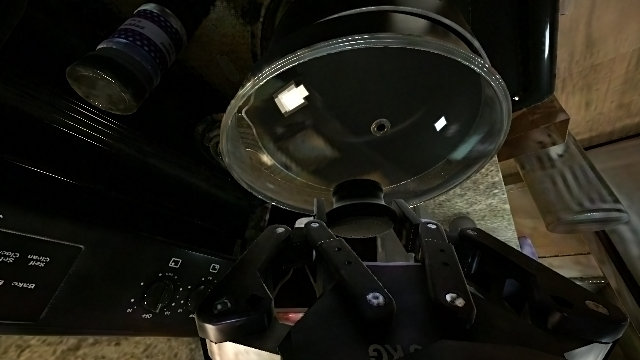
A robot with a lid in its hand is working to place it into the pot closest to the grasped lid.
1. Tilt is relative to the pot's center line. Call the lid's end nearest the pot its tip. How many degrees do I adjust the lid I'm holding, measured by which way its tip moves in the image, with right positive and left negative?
3°
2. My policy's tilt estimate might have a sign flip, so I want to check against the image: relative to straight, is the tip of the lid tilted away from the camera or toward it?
The tip is tilted toward the camera.
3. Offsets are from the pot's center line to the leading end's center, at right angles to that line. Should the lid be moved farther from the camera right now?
Yes
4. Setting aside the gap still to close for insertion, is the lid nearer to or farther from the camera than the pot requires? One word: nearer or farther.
nearer
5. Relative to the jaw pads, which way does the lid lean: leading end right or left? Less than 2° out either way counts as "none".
none
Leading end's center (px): [352, 140]
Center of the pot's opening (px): [361, 136]
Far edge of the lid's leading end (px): [355, 192]
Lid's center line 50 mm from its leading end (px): [357, 191]
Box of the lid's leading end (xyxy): [235, 11, 484, 192]
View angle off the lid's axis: 50°
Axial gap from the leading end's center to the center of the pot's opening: 12 mm
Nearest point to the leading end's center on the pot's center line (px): [362, 146]
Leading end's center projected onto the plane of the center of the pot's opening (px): [352, 130]
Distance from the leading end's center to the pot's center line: 12 mm
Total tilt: 4°
